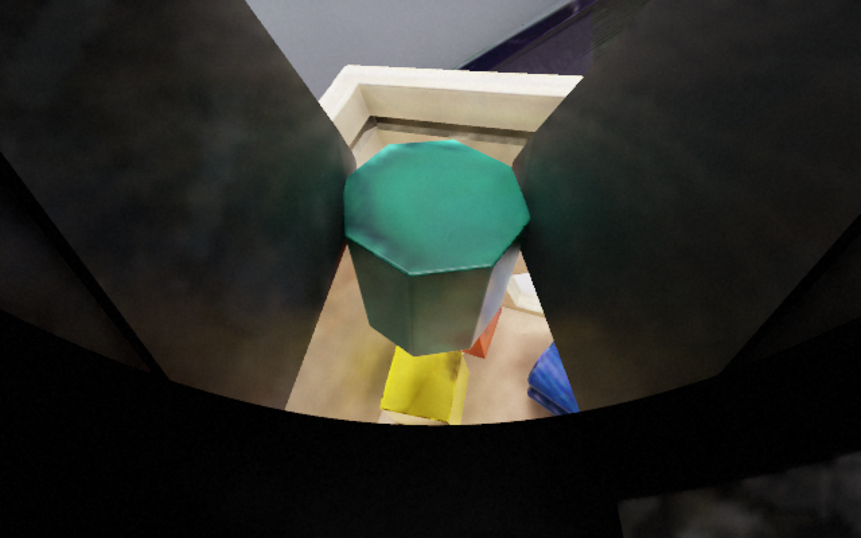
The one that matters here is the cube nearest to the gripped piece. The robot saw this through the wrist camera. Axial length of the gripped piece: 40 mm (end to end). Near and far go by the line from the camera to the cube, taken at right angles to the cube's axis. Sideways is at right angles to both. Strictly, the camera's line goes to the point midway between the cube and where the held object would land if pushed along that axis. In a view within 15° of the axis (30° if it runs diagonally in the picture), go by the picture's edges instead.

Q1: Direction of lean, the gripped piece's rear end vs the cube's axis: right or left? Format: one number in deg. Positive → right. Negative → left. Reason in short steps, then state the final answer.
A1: Bottom at (431, 294)
30 mm back along its center line: (434, 228)
If it were straight, that would be at (405, 231)
The difference has a component of 25.9 px right
At about 4.34 px/mm, that's 25.9 / 4.34 = 6.0 mm
Its rear end leans asin(6.0 / 30) = 12° that way, so its bottom points left
Answer: 12
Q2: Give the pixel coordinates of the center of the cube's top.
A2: (420, 379)
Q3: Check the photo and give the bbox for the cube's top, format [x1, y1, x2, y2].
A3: [378, 341, 462, 423]
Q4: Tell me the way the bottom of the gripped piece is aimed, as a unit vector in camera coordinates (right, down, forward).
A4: [-0.02, 0.56, 0.83]
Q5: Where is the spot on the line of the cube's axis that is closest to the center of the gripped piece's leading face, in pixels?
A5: (376, 318)
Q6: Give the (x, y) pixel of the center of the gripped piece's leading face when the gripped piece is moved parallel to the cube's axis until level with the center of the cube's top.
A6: (459, 361)
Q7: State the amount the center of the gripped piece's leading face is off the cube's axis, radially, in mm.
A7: 17.6 mm
